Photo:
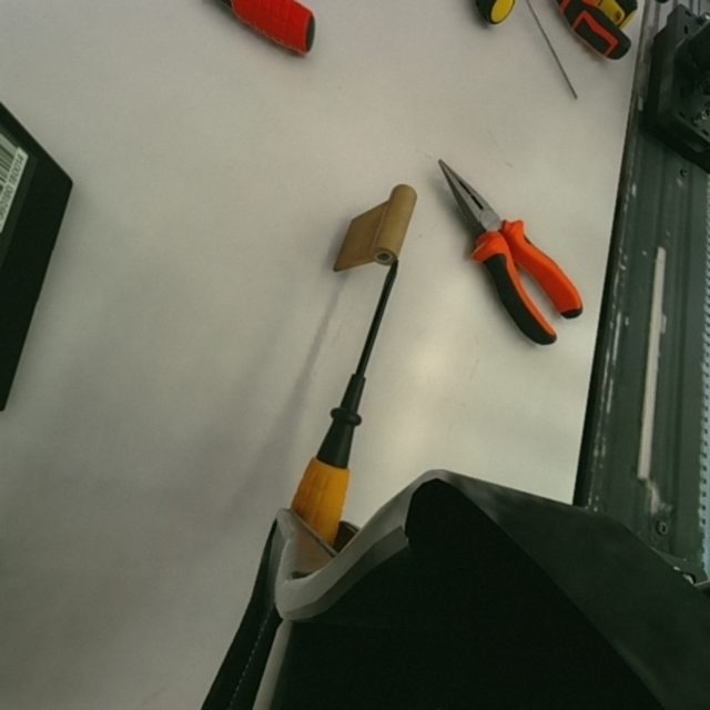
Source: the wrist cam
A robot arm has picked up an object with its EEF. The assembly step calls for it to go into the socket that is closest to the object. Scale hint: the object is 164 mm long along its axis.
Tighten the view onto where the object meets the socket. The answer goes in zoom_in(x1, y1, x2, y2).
zoom_in(330, 210, 450, 330)
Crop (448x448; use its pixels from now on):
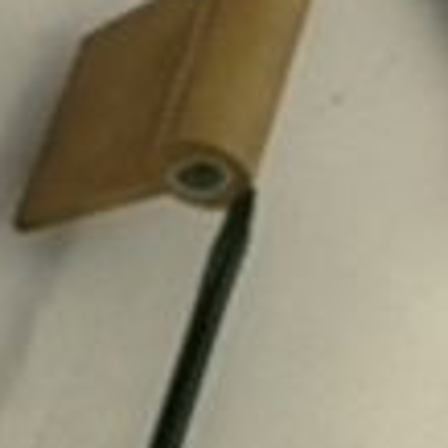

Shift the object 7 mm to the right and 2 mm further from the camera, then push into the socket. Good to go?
No. That move goes the wrong way. Move the object 7 mm to the left and 2 mm further from the camera. Then push it straight in.

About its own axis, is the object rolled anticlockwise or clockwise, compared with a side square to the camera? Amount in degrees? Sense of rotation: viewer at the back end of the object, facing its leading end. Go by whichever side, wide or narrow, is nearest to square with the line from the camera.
Can't tell exactly from this view: probably between 38 deg clockwise and 3 deg clockwise. A closer look or another angle would help.

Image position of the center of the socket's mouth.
(200, 177)

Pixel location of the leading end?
(245, 194)

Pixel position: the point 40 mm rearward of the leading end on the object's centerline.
(167, 438)

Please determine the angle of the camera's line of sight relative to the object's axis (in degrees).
55 deg

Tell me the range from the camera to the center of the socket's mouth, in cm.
15.7 cm

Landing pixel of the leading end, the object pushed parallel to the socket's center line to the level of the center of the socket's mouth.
(248, 185)
